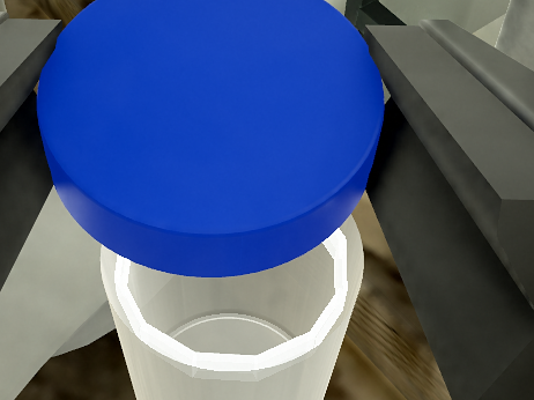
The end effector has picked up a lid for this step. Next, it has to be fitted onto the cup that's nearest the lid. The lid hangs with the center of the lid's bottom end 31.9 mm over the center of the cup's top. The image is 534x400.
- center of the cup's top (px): [231, 257]
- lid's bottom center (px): [210, 133]
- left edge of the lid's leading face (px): [47, 131]
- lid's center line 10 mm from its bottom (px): [210, 87]
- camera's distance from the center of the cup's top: 15.4 cm
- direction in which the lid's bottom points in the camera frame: [-0.01, 0.54, 0.84]
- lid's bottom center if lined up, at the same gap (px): [234, 134]
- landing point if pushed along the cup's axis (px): [211, 257]
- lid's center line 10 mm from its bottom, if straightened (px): [209, 84]

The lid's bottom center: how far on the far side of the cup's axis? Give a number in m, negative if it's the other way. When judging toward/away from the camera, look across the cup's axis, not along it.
0.0001

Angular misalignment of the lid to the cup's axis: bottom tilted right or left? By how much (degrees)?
left, 1 deg

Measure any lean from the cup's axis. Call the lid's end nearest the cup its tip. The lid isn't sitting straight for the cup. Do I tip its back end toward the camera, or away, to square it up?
Away

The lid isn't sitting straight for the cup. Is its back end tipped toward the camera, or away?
Toward
